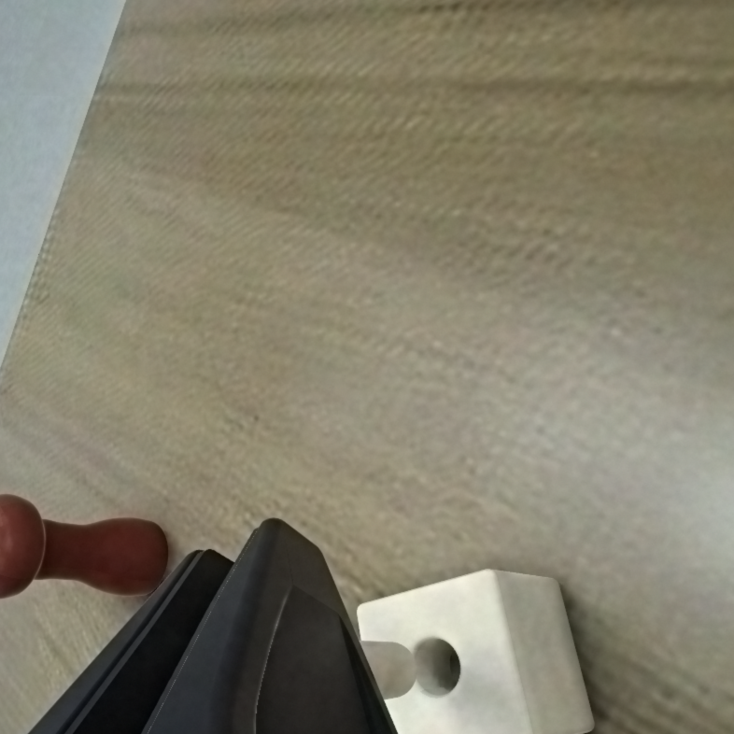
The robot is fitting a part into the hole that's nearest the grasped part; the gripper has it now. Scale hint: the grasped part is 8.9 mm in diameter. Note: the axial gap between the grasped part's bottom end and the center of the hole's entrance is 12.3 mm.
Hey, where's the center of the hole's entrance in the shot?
(432, 667)
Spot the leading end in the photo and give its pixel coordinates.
(391, 669)
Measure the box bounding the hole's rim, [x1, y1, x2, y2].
[408, 637, 458, 697]
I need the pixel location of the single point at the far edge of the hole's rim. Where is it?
(408, 668)
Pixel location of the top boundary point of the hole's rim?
(430, 636)
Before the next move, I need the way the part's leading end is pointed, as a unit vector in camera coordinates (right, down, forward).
[0.40, 0.21, 0.89]
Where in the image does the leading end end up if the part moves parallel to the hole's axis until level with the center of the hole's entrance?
(431, 667)
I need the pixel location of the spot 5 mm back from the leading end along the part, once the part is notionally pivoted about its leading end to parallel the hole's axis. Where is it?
(373, 670)
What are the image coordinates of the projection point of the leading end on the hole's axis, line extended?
(392, 669)
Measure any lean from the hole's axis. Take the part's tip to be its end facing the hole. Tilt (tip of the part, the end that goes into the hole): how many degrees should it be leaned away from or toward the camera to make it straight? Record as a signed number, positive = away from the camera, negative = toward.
-17°
